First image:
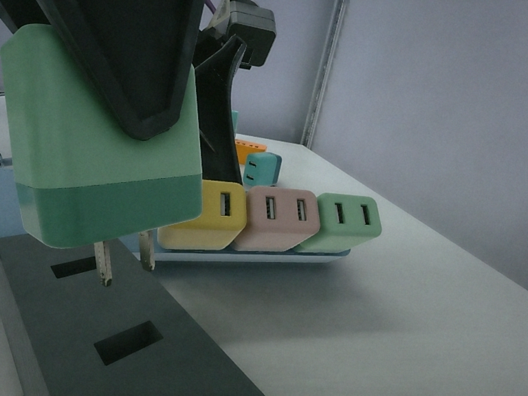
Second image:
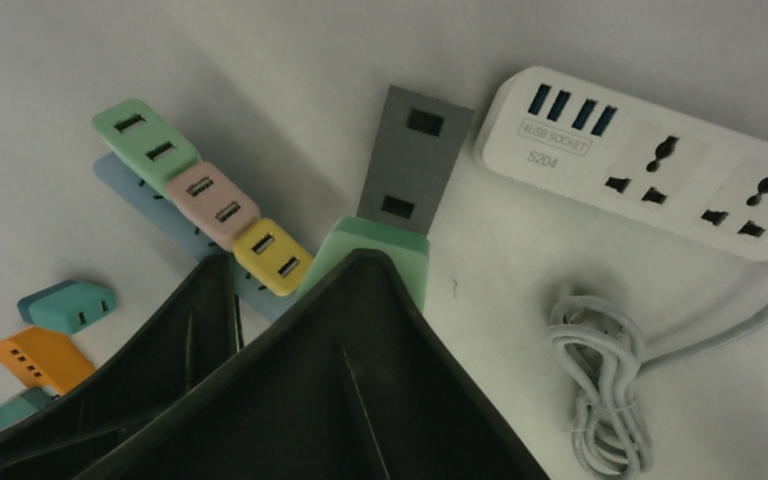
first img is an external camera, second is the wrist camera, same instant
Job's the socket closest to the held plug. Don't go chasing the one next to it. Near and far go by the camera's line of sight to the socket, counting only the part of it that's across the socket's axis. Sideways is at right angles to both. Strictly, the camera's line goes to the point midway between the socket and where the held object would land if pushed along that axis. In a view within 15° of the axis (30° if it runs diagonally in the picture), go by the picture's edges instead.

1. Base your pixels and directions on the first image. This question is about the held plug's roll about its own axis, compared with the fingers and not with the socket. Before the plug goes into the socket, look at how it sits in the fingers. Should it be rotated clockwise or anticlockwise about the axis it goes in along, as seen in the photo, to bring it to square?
It should be rotated clockwise.
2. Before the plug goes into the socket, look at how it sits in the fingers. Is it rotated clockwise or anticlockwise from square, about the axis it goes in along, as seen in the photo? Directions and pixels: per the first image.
It's rotated anticlockwise from square.
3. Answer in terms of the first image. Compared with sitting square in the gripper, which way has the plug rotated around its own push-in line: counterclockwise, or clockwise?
It has rotated counterclockwise, by 9 degrees.
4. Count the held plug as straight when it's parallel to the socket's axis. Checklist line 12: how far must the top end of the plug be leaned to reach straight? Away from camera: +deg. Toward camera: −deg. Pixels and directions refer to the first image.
-12°
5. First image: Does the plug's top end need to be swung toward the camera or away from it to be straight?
The top end needs to be swung toward the camera.
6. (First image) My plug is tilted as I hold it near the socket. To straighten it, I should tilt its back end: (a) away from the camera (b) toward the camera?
b
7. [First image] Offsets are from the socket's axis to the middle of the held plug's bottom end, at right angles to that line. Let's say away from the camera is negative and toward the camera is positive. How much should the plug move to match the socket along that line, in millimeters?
+6.3 mm
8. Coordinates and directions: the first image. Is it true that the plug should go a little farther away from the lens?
No
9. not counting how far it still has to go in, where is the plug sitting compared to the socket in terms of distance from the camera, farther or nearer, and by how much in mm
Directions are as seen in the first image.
farther, 6.3 mm
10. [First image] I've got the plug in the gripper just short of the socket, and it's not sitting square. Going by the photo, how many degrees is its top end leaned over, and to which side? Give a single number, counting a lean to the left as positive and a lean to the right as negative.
8°
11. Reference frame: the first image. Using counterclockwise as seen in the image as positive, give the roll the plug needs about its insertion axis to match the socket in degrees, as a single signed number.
-3
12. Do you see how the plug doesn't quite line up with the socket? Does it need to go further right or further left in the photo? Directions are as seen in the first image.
It needs to go further right.
